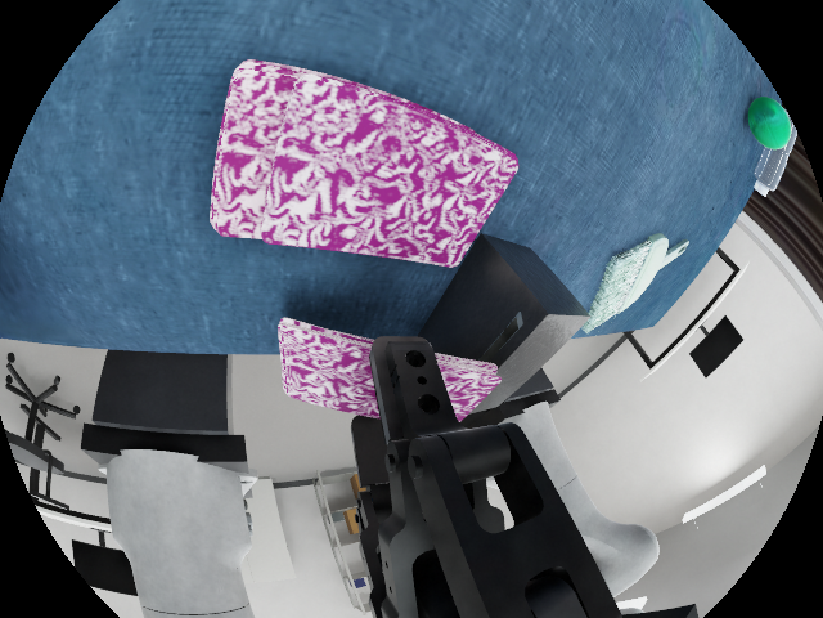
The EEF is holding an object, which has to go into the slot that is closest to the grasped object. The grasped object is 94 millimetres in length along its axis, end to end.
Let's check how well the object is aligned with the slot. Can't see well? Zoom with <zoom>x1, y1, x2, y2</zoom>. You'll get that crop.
<zoom>210, 240, 580, 610</zoom>
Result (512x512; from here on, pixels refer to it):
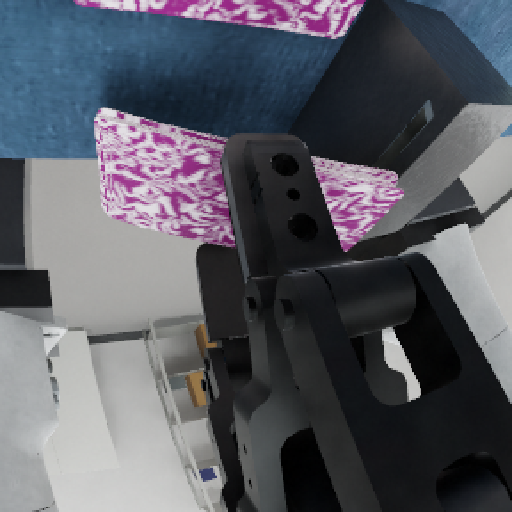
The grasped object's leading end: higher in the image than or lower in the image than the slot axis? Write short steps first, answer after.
Leading end at [368, 228], slot at [375, 171]
Gap along the axis ≈ 3.3 mm
Pushed straight in, it lands at [375, 226]
Its miss has a component of 54.5 px down in the image
Scale that way ≈ 2.82 px/mm
Offset = 54.5 / 2.82 = 19.3 mm
So: lower
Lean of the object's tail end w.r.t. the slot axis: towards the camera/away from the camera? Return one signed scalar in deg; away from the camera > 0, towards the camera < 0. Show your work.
If it were straight, the object would be seen about 48° from end-on
It's seen about 65° from end-on
Its tail end leans 65 - 48 = 17° away from the camera, so its leading end points towards the camera
So: 17
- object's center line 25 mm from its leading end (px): [300, 217]
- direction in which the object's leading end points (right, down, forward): [0.96, 0.23, 0.15]
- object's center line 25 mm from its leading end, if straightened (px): [310, 240]
